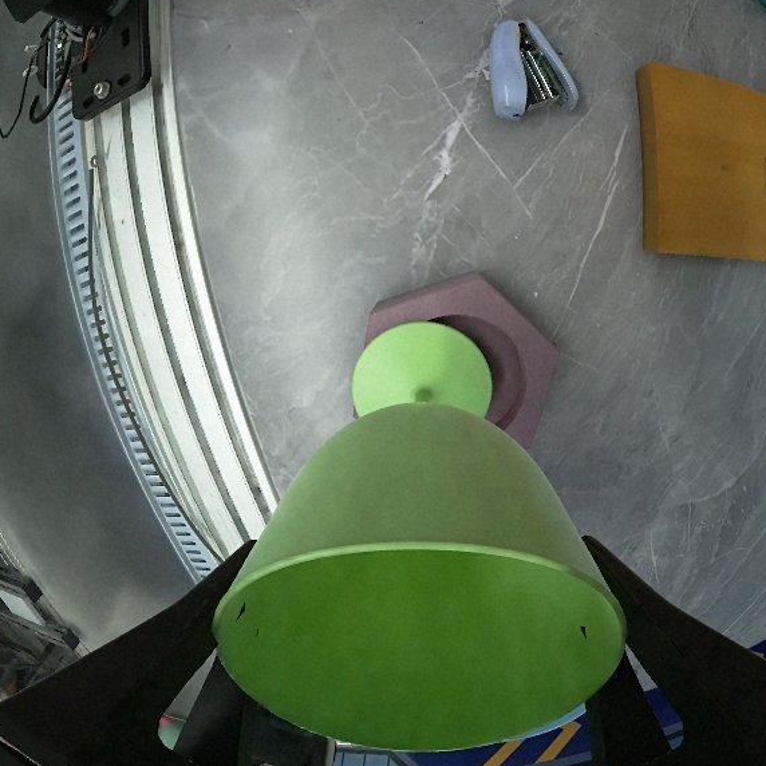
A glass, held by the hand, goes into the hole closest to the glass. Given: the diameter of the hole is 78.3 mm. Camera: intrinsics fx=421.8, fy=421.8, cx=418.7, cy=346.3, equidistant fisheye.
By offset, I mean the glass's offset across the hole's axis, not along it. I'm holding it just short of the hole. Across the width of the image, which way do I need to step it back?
To the right.
